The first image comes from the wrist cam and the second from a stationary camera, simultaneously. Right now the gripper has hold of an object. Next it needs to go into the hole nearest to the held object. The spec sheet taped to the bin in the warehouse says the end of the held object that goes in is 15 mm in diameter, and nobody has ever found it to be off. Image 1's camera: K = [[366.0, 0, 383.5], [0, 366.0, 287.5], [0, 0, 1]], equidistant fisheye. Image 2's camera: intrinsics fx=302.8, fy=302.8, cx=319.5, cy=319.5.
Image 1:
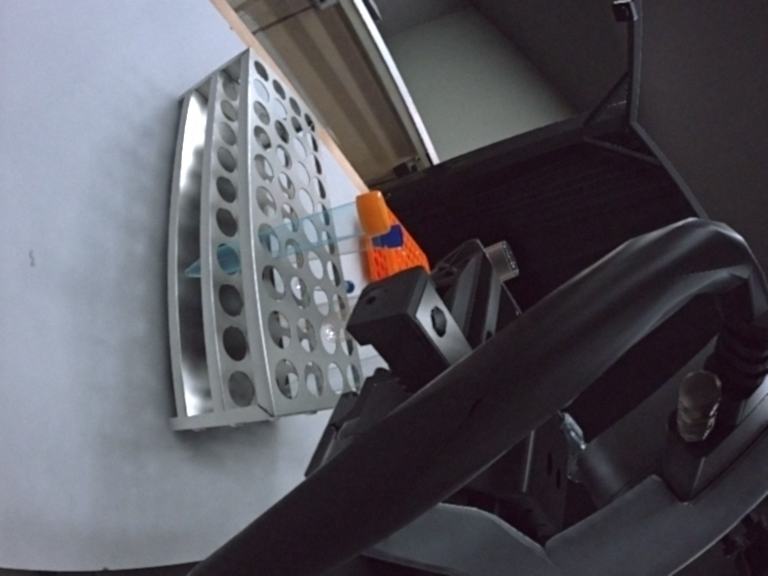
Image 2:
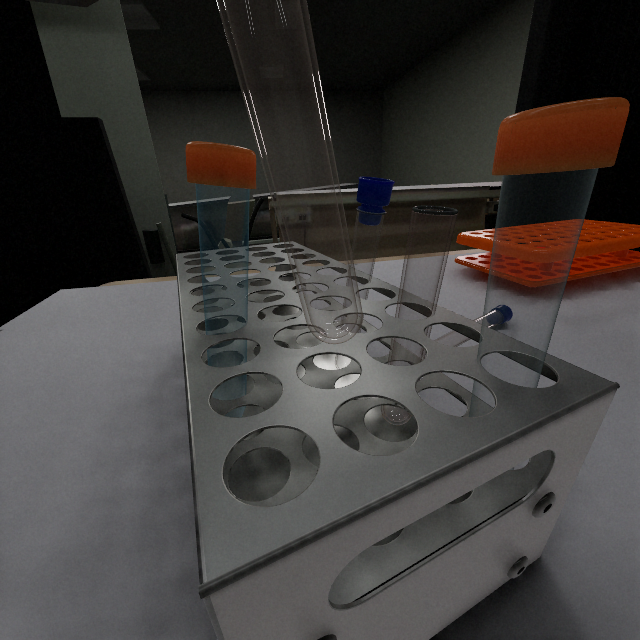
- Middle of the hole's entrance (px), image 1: (306, 334)
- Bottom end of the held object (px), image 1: (325, 332)
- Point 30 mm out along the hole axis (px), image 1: (358, 320)
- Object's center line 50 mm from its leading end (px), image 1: (408, 299)
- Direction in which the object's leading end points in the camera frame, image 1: [-0.82, 0.35, 0.45]
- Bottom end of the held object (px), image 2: (339, 339)
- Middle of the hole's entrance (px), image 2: (328, 369)
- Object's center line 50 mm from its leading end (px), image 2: (291, 130)
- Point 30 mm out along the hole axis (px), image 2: (326, 266)
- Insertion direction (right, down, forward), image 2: [0.04, 0.90, 0.43]
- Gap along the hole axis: 9.3 mm
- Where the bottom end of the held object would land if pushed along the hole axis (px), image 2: (339, 367)
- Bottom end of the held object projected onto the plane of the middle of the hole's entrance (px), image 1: (310, 336)

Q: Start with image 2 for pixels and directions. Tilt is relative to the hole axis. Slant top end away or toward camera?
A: away

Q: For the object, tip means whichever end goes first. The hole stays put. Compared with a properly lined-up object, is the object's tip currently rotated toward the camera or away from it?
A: The tip is rotated 3° away from the camera.

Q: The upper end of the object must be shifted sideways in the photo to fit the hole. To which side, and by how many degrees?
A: Right, 11°

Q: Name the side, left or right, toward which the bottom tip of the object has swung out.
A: right

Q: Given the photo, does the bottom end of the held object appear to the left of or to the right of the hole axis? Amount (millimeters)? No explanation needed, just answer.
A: Right, 3.1 mm

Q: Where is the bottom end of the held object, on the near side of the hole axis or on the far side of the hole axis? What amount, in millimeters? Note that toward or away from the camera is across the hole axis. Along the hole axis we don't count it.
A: Far side, 0.7 mm

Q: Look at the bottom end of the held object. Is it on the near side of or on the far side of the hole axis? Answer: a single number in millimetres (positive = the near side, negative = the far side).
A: -0.7
